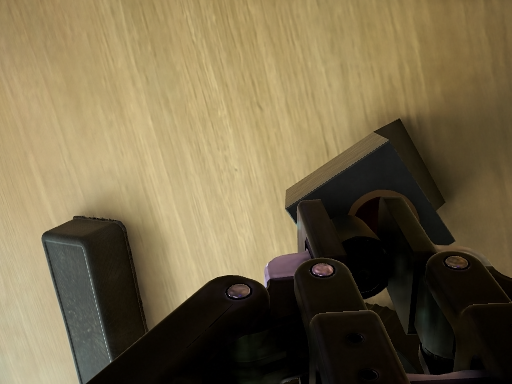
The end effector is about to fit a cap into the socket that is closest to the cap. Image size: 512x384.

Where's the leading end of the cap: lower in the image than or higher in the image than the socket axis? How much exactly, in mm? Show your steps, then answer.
Leading end at (344, 238), socket at (382, 225)
Gap along the axis ≈ 3.5 mm
Pushed straight in, it lands at (343, 235)
Its miss has a component of 10.7 px down in the image
Scale that way ≈ 3.16 px/mm
Offset = 10.7 / 3.16 = 3.4 mm
So: lower, 3.4 mm

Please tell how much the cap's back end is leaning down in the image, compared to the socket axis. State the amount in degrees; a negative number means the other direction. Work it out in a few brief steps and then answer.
Leading end at (344, 238)
20 mm back along its center line: (358, 264)
If it were straight, that would be at (351, 256)
The difference has a component of 8.3 px down in the image
At about 3.56 px/mm, that's 8.3 / 3.56 = 2.3 mm
Its back end leans asin(2.3 / 20) = 7° that way, so its leading end points up in the image
So: 7
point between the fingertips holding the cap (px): (349, 228)
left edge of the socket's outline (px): (352, 225)
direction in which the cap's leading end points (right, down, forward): [-0.04, -0.28, 0.96]
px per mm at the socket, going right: 3.3
